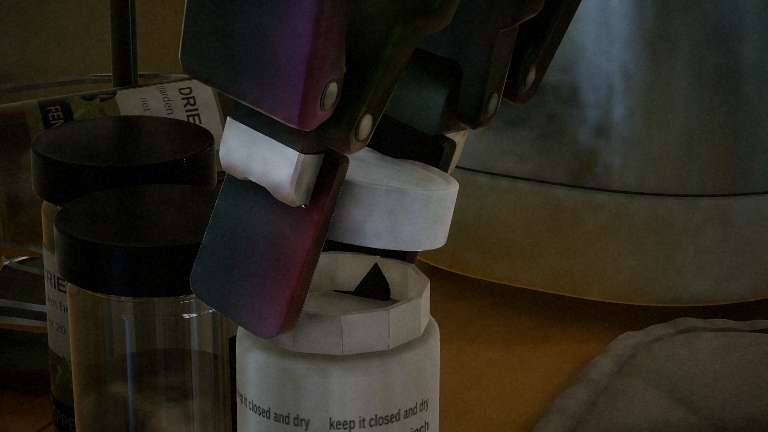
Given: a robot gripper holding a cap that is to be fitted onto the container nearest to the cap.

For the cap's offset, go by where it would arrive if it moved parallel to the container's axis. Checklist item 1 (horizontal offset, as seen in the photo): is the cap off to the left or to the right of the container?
Right
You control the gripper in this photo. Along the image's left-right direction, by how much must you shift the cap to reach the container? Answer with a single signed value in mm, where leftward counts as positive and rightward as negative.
+0.7 mm
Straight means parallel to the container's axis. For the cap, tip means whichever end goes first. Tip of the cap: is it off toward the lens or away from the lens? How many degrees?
Toward the lens, 7°
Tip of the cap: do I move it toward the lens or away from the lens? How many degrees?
Away from the lens, 7°
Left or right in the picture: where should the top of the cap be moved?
Left
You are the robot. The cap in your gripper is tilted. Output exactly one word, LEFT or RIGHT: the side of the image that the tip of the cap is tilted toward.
LEFT
